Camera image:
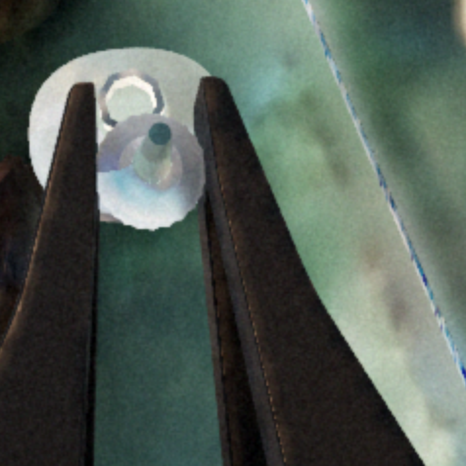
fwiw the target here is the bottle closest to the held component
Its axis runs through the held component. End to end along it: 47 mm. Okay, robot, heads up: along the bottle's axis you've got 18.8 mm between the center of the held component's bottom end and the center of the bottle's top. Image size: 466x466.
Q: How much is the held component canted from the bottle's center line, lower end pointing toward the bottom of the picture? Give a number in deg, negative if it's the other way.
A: 0
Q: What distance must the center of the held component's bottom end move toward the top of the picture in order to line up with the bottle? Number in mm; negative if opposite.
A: 14.8
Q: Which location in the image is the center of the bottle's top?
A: (130, 101)
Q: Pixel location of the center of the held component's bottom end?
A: (148, 174)
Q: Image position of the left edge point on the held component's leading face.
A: (95, 174)
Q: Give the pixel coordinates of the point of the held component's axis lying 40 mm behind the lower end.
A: (156, 141)
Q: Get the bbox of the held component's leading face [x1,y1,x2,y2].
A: [95, 121, 201, 230]
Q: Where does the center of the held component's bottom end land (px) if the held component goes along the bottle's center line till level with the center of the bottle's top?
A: (145, 184)
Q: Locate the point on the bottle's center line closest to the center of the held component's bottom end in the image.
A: (131, 80)
